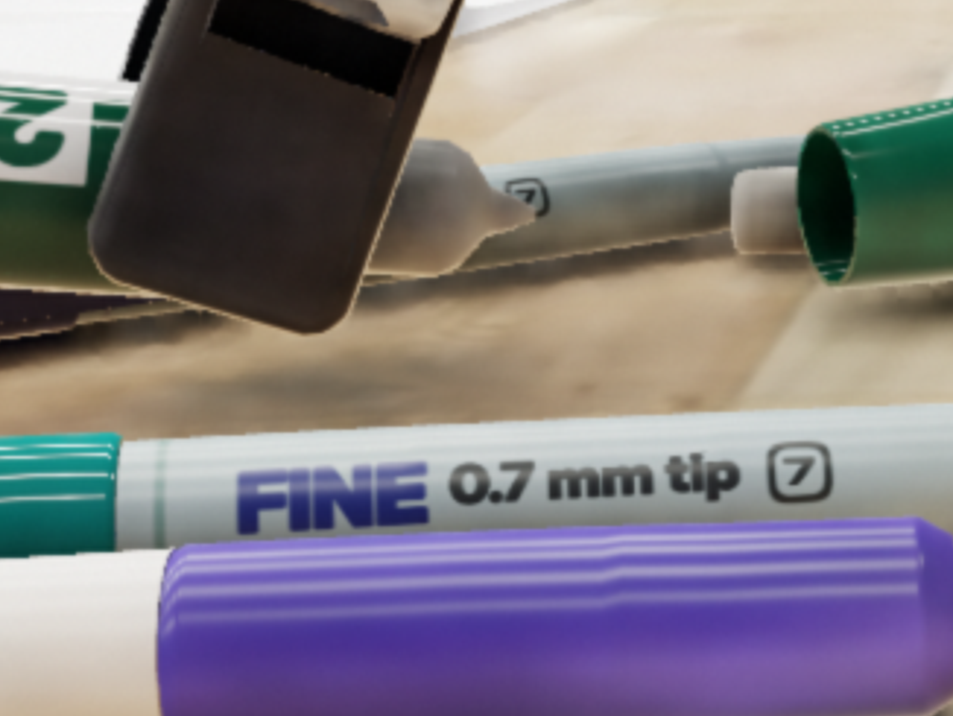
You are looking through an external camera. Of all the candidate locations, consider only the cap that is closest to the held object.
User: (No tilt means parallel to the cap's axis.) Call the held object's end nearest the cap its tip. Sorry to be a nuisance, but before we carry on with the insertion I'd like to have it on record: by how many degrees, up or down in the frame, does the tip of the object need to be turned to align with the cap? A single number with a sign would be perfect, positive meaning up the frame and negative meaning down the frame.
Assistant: +11.2°
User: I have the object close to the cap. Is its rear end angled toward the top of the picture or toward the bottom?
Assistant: Top
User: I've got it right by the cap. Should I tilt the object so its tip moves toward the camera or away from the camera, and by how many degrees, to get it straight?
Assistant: Tip away from the camera, 6.5°
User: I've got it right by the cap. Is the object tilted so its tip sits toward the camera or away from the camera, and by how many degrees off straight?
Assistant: Tip toward the camera, 6.5°
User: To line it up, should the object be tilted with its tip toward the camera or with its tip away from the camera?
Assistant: Tilt it 6.5° with its tip away from the camera.
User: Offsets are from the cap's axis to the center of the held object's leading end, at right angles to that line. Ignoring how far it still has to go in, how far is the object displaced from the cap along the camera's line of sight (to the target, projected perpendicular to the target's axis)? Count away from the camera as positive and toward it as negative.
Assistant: -4.3 mm
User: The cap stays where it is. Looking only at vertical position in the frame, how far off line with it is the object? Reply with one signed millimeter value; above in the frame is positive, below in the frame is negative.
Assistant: +2.1 mm
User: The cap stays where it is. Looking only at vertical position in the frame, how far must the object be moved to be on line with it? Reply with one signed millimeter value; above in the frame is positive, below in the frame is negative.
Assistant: -2.1 mm
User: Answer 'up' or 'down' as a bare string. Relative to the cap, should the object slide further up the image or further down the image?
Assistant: down
